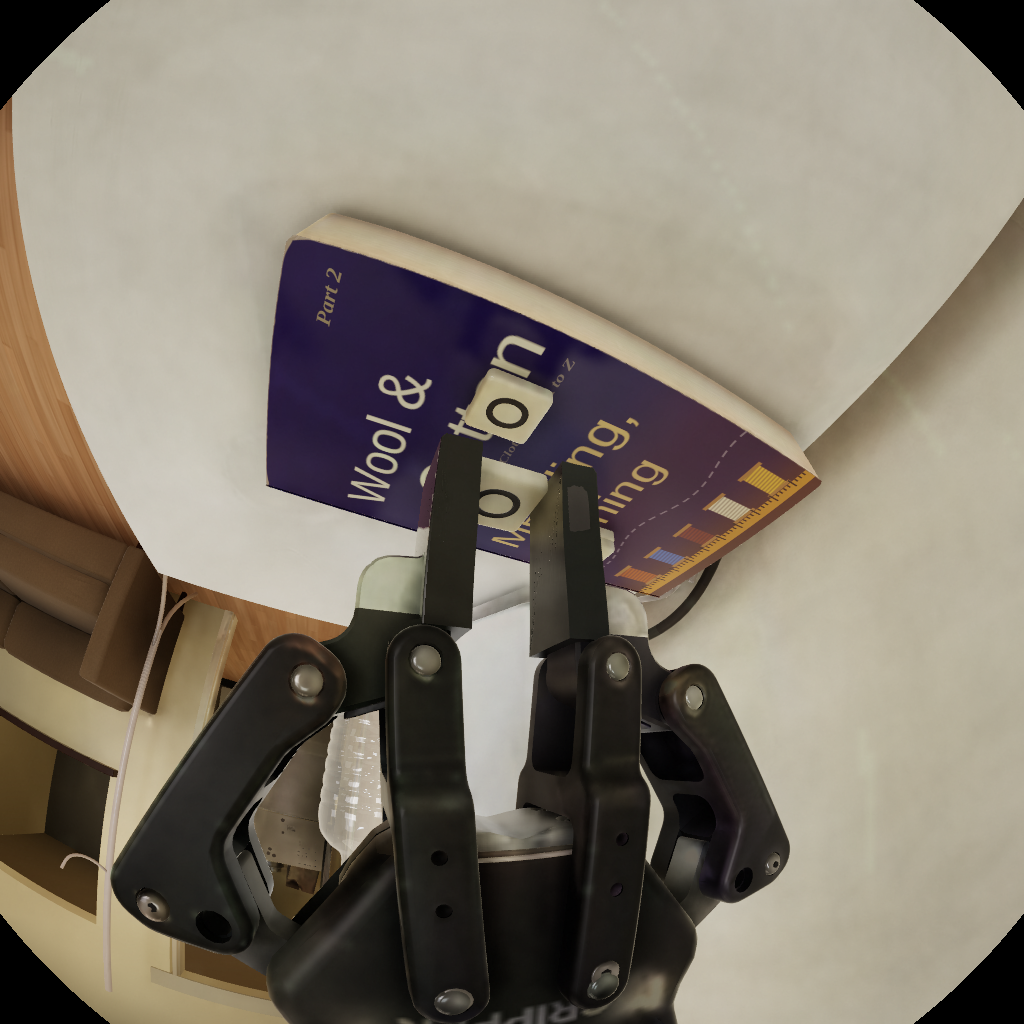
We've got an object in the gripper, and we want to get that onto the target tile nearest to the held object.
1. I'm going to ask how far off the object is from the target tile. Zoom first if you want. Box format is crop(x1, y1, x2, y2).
crop(370, 350, 610, 590)
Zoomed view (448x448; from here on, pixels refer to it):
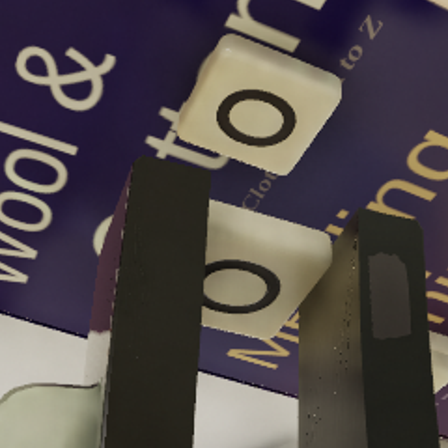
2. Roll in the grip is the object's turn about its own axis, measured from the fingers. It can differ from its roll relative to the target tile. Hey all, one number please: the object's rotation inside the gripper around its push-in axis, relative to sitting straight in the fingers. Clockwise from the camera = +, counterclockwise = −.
5°
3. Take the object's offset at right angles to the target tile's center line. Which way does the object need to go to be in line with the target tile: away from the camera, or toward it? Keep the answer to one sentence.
It needs to go toward the camera.
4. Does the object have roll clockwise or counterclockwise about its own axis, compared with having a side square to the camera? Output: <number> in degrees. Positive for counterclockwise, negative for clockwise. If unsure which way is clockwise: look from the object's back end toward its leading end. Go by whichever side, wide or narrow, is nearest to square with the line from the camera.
-24
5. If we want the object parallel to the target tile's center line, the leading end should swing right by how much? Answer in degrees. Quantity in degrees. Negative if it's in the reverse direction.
+4
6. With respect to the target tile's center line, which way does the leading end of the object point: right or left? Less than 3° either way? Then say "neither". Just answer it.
left
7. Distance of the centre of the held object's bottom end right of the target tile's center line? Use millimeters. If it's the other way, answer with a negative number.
-1.7
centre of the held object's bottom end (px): (234, 261)
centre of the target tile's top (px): (256, 118)
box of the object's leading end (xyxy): [139, 192, 335, 319]
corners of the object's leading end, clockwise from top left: (191, 192), (335, 234), (270, 319), (139, 287)
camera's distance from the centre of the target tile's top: 12.4 cm
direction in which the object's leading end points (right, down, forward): [-0.04, -0.79, 0.61]
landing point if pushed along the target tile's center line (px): (244, 131)
